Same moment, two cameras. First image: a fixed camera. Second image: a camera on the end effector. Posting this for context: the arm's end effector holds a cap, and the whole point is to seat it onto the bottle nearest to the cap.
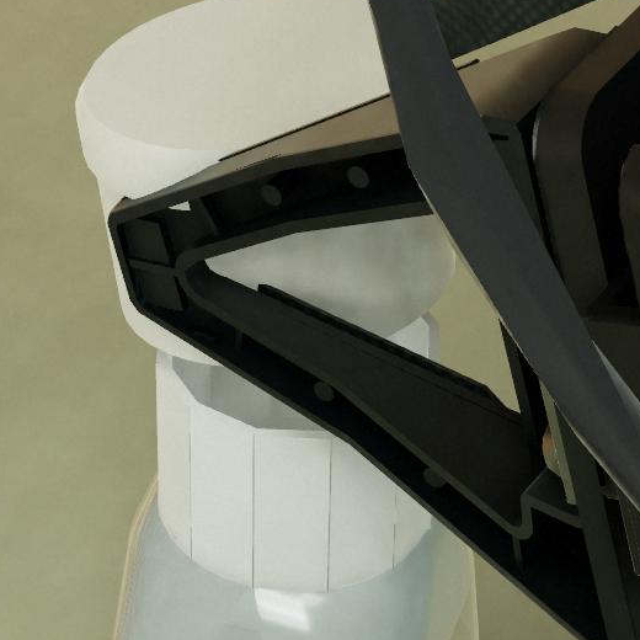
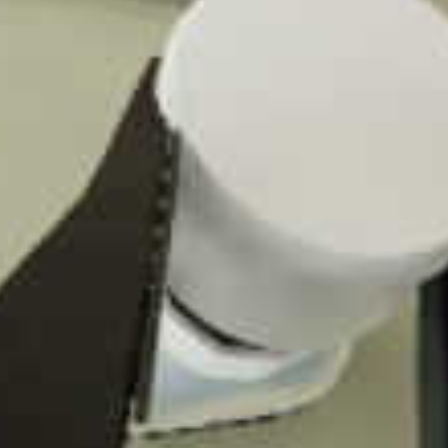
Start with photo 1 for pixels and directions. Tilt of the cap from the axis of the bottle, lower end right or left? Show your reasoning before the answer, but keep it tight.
Lower end at x=288, y=282
30 mm back along its center line: x=255, y=72
If it were straight, that would be at x=290, y=90
The difference has a component of 36.1 px left
At about 8.26 px/mm, that's 36.1 / 8.26 = 4.4 mm
Its rear end leans asin(4.4 / 30) = 8° that way, so its lower end points right
Answer: Right
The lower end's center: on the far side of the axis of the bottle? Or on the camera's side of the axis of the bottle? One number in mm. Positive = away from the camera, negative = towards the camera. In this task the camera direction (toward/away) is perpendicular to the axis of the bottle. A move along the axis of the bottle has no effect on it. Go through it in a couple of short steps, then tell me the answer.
Photo 1: lower end at x=288, y=282, bottle at x=298, y=343
Photo 2: lower end at x=281, y=210, bottle at x=261, y=238
Let g be the gap along the axis, d the offset away from photo 1's camera, and s the offset to the right in photo 1
s ≈ -1.3 mm
In photo 1 it looks 7.7 mm out along the axis: 0.76 g + 0.65 d = 7.7
In photo 2 it looks 5.0 mm out along the axis: 0.3 g + 0.84 d - 0.46 s = 5.0
Solving: g = 8.1 mm, d = 2.3 mm
Answer: 2.3
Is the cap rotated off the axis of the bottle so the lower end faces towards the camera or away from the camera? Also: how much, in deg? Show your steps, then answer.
If it were straight, the cap would be seen about 51° from end-on
It's seen about 60° from end-on
Its rear end leans 60 - 51 = 9° away from the camera, so its lower end points towards the camera
Answer: 9° towards
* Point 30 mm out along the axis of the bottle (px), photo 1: x=300, y=155
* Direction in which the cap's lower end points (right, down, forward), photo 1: [0.16, 0.85, 0.51]
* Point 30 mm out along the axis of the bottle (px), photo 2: x=303, y=180
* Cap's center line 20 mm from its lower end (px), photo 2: x=320, y=141
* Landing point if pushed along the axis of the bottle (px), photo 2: x=271, y=224
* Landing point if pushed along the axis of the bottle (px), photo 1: x=287, y=331
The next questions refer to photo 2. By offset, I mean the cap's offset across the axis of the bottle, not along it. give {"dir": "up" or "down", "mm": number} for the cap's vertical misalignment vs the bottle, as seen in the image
{"dir": "up", "mm": 2.3}
